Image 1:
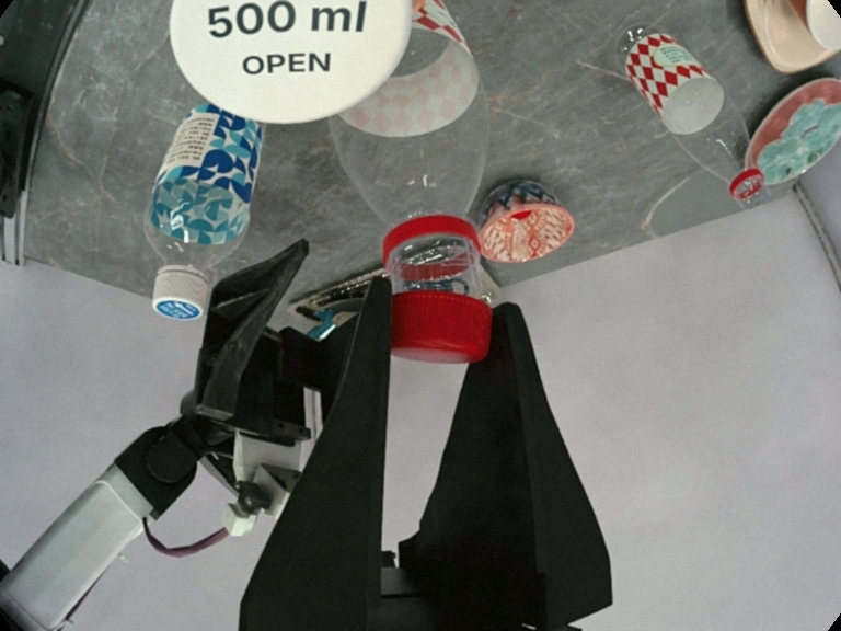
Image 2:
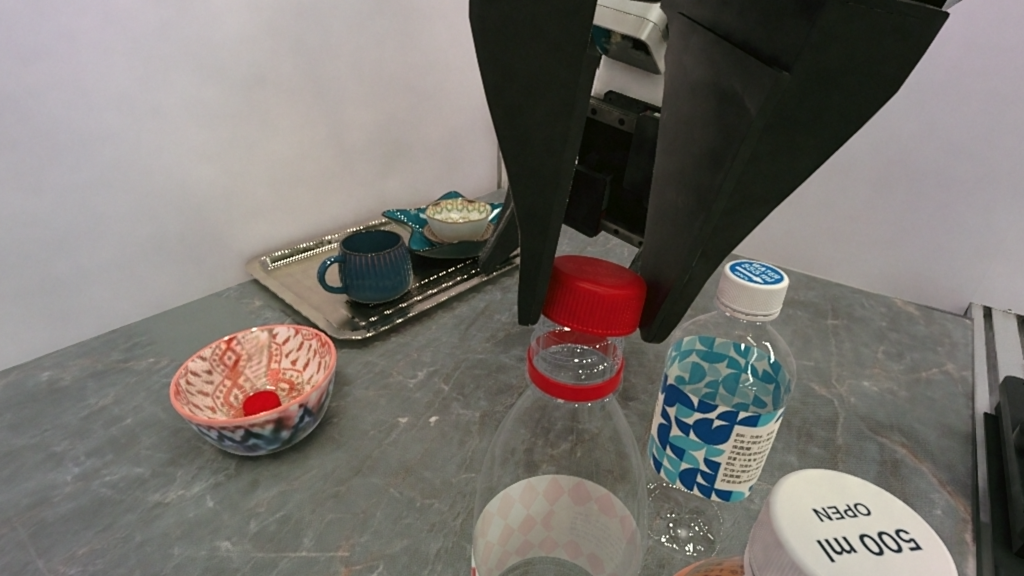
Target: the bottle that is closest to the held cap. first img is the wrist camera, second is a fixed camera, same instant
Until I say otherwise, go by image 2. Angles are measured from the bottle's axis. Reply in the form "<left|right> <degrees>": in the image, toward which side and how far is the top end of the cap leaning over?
right 7
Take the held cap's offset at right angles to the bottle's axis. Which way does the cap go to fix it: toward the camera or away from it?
Away from the camera, 1 mm.
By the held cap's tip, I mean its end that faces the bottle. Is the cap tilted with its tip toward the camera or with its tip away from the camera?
It's tilted 11° with its tip toward the camera.
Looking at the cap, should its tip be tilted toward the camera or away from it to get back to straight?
away
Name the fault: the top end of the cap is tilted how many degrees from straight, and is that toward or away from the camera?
11 degrees away from the camera
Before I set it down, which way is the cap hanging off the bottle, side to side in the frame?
Right
